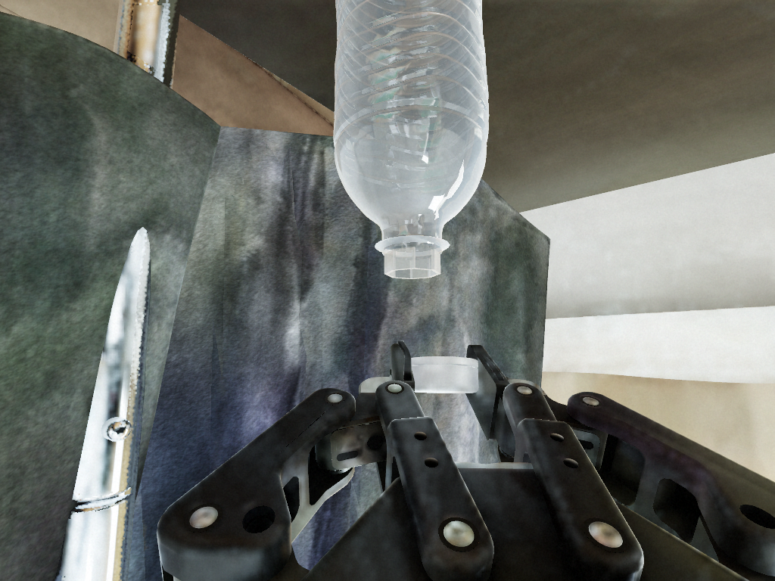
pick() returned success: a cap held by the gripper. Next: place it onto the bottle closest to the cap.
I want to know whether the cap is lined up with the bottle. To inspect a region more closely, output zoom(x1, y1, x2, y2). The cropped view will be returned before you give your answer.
zoom(330, 220, 530, 420)
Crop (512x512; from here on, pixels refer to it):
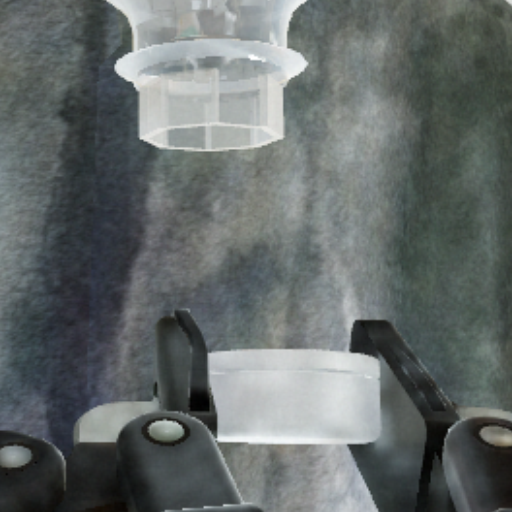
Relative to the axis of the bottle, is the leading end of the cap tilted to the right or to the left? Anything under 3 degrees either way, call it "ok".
ok
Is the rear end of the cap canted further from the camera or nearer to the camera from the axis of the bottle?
Nearer
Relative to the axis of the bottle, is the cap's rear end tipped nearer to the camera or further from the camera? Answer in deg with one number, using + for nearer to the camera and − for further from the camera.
+7
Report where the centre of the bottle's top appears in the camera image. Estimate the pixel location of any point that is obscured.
x=212, y=138
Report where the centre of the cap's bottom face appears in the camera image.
x=284, y=359
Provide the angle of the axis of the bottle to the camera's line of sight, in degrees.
78
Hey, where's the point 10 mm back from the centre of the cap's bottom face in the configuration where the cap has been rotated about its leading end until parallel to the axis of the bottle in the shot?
x=286, y=425
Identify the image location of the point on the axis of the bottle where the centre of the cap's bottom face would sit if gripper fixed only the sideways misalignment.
x=215, y=359
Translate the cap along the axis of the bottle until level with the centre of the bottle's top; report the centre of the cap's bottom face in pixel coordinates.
x=278, y=136
